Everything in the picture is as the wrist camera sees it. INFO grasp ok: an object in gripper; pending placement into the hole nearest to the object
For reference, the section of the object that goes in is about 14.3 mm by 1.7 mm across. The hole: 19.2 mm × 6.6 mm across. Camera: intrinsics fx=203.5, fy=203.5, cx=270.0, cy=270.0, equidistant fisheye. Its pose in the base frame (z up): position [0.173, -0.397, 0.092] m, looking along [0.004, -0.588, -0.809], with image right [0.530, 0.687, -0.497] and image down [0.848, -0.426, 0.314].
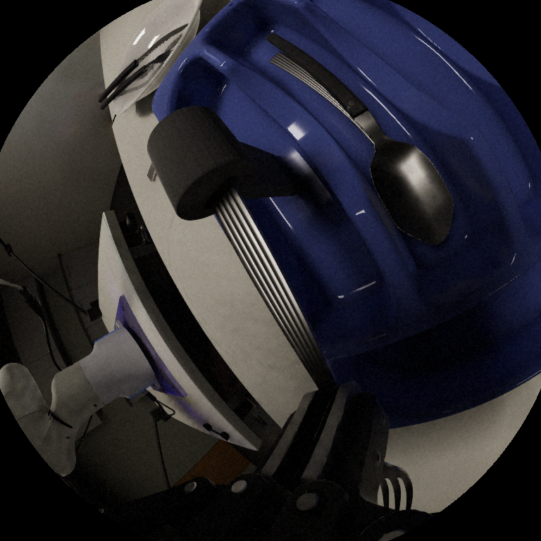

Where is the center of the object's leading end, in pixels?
(222, 196)
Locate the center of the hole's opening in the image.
(218, 193)
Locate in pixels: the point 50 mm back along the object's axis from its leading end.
(290, 316)
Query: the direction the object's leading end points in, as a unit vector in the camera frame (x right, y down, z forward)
[-0.49, -0.86, 0.15]
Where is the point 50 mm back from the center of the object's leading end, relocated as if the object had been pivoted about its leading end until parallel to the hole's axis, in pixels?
(293, 310)
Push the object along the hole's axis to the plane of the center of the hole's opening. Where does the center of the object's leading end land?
(220, 193)
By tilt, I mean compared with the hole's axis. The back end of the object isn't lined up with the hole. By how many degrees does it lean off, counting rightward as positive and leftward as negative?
-2°
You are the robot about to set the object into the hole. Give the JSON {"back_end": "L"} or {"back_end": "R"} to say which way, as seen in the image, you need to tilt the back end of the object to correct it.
{"back_end": "R"}
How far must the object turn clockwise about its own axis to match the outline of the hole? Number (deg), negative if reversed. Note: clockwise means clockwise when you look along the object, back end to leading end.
1
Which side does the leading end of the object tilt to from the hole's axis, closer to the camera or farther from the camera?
farther
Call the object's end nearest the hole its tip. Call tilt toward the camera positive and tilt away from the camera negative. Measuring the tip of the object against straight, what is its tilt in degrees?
-9°
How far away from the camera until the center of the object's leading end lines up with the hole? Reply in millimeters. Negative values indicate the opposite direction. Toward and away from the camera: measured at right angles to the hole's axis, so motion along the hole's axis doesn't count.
-1
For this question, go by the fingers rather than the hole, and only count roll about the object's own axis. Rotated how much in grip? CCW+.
+7°
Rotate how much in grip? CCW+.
-7°
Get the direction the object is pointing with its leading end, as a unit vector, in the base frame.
[-0.99, -0.06, -0.15]
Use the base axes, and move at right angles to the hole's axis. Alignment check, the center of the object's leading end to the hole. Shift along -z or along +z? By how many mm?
+z, 1 mm
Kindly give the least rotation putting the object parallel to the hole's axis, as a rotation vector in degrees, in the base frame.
[0, 8, -3]
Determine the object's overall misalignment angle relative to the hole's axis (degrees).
9°
